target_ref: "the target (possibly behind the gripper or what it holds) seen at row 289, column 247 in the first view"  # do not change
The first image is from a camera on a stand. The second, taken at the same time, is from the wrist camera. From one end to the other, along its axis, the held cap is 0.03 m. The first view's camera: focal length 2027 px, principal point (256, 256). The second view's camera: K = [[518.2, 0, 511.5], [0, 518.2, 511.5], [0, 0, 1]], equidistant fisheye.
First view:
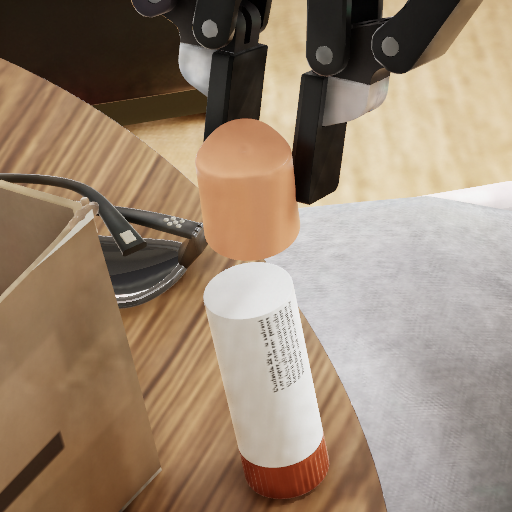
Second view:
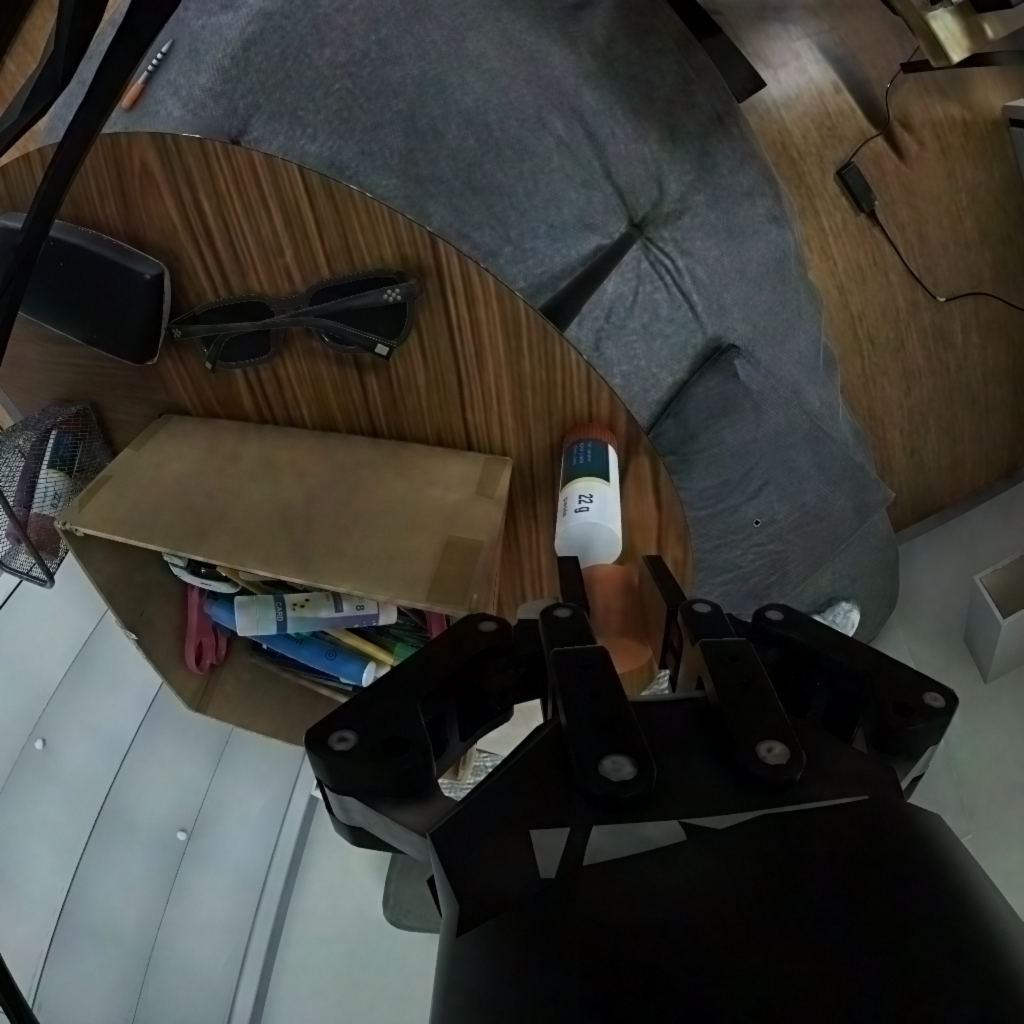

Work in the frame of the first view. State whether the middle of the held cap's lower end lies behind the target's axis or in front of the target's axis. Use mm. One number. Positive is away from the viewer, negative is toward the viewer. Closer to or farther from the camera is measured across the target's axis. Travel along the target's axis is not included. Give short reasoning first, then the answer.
The first view: leading end at (252, 228), target at (247, 289)
The second view: leading end at (601, 588), target at (588, 546)
Let g be the gap along the axis, d the offset away from the first view's camera, and s the offset to the right in the first view
s ≈ 5.1 mm
In the first view it looks 16.8 mm out along the axis: 0.79 g + 0.61 d = 16.8
In the second view it looks 14.9 mm out along the axis: 0.7 g - 0.61 d - 0.38 s = 14.9
Solving: g = 22.6 mm, d = -1.7 mm
Answer: -1.7
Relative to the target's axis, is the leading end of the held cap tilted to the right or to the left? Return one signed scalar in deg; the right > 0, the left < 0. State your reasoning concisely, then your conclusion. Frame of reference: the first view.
Leading end at (252, 228)
20 mm back along its center line: (245, 175)
If it were straight, that would be at (240, 172)
The difference has a component of 4.9 px to the right
At about 3.56 px/mm, that's 4.9 / 3.56 = 1.4 mm
Its rear end leans asin(1.4 / 20) = 4° that way, so its leading end points to the left
Answer: -4
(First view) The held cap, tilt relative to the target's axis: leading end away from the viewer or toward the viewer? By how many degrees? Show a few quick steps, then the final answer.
If it were straight, the held cap would be seen about 54° from end-on
It's seen about 49° from end-on
Its rear end leans 54 - 49 = 5° toward the viewer, so its leading end points away from the viewer
Answer: 5° away
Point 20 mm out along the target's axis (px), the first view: (235, 236)
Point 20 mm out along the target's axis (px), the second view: (586, 584)
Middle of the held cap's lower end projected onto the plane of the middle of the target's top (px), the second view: (601, 545)
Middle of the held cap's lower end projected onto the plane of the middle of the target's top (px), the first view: (265, 289)
